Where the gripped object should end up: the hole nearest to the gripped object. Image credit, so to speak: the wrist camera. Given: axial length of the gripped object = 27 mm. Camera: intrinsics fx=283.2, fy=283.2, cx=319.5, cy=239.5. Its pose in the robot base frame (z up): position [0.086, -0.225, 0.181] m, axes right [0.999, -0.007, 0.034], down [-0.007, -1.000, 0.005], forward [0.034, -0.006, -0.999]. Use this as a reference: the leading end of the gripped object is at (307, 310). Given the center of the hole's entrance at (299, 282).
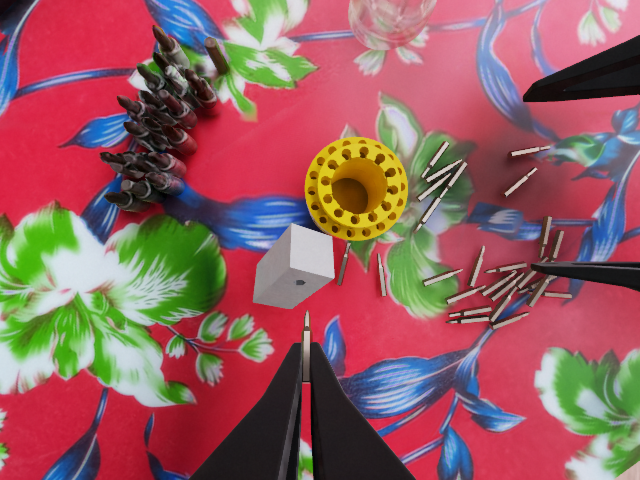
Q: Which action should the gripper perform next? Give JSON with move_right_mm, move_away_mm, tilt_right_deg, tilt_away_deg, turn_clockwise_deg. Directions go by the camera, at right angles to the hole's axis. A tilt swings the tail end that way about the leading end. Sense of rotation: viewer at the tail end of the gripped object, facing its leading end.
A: {"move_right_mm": -3.6, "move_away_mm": -0.2, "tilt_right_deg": 1, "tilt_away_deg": -1, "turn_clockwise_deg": 0}
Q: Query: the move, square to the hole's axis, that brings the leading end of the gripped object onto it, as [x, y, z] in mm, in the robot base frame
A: [-3.6, 0.2, 0.3]
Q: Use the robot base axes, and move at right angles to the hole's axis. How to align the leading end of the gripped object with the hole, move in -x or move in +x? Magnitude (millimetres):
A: -x, 3.6 mm
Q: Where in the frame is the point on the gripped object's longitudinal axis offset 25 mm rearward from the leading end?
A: (306, 376)
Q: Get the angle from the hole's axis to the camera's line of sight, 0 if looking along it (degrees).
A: 64°
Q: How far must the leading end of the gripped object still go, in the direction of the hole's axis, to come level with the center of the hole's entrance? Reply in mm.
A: 12.5 mm
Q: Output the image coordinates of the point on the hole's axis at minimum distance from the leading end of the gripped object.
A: (298, 310)
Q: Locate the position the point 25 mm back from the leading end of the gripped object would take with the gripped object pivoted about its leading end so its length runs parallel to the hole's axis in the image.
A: (307, 376)
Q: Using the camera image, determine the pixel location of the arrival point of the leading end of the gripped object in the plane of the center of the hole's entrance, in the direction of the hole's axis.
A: (307, 282)
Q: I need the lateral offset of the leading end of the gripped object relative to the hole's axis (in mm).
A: 3.6 mm
